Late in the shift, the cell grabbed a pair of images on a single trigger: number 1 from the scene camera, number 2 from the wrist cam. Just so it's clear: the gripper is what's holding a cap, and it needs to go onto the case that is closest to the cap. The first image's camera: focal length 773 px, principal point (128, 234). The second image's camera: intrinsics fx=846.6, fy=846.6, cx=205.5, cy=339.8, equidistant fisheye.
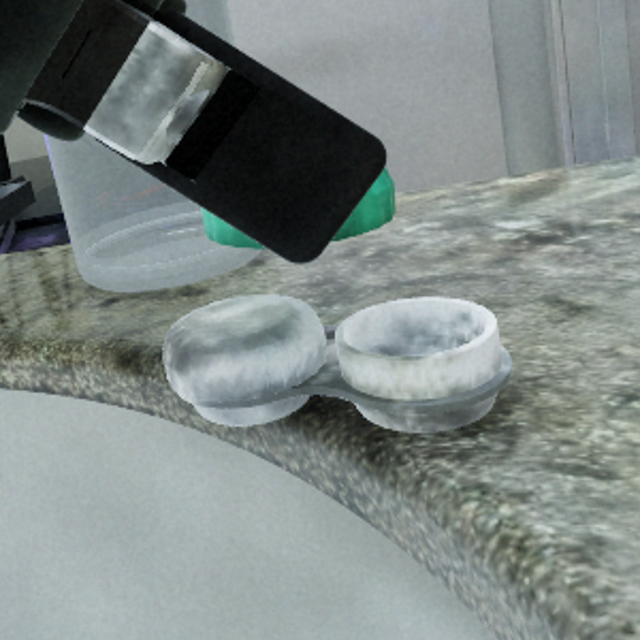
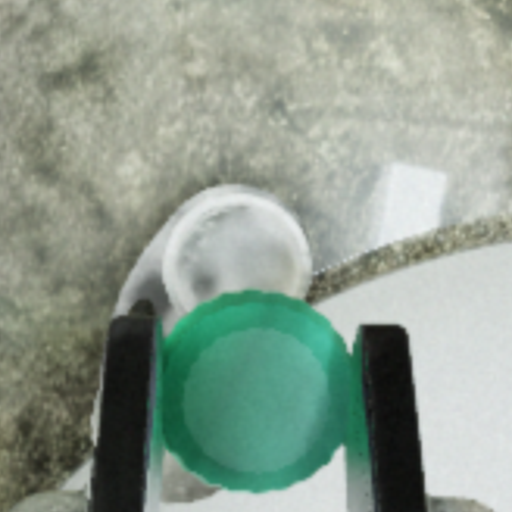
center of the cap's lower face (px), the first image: (297, 222)
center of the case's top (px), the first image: (412, 325)
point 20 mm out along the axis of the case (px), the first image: (396, 217)
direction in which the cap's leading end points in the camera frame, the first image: [0.16, 0.96, 0.23]
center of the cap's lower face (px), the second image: (252, 388)
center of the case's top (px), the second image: (237, 268)
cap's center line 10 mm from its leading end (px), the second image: (256, 401)
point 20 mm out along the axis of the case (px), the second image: (242, 282)
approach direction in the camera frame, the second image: [-0.01, -0.20, 0.98]
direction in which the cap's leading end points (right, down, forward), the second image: [0.00, -0.14, 0.99]
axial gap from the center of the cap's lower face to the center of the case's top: 22.8 mm
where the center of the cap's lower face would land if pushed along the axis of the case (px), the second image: (245, 356)
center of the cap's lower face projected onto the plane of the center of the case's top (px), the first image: (320, 344)
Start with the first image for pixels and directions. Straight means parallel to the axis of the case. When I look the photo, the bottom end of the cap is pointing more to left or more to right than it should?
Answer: left
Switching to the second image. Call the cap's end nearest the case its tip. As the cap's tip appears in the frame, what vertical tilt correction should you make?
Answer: Tip tilted up
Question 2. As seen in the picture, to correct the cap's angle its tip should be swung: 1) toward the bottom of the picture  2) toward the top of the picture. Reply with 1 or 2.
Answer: 2
